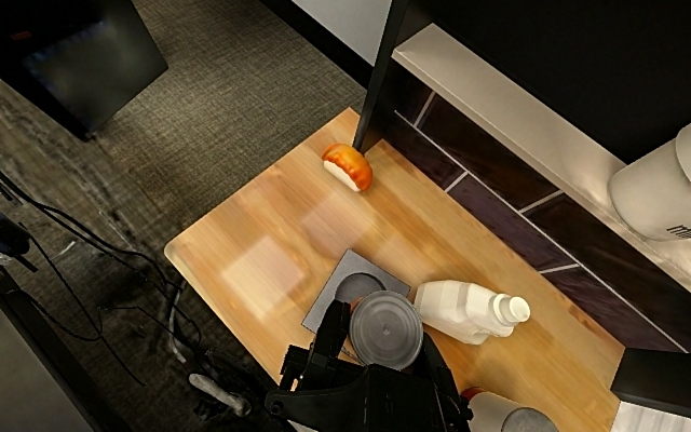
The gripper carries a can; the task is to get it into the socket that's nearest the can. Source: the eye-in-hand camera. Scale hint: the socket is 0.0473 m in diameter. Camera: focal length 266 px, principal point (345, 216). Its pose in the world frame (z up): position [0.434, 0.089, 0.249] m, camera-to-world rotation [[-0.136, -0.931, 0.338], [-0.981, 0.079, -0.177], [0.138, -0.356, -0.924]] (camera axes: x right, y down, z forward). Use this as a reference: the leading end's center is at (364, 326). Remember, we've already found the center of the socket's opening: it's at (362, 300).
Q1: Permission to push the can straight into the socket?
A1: Not yet. Move the can 20 mm toward the top of the picture. Then guide it straight in.
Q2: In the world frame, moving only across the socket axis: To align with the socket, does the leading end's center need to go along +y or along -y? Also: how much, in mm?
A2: -y, 4 mm
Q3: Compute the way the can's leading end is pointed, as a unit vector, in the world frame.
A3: [0.00, 0.01, -1.00]
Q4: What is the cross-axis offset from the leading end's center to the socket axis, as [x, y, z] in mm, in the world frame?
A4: [20.1, -3.6, 0.0]
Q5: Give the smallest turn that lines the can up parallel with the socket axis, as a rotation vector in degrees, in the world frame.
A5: [0, 0, 0]
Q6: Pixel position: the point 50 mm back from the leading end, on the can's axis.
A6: (382, 329)
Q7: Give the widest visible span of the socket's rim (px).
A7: 58 px
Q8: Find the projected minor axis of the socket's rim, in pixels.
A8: 54 px
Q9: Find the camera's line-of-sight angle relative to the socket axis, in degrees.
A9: 12°
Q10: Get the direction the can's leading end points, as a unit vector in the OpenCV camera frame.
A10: [-0.15, 0.36, 0.92]
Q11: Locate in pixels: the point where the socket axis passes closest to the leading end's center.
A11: (365, 299)
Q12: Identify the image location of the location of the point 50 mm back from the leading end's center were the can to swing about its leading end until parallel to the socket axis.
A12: (381, 329)
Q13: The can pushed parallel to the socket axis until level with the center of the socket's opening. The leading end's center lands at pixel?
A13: (361, 326)
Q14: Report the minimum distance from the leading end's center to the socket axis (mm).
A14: 20 mm
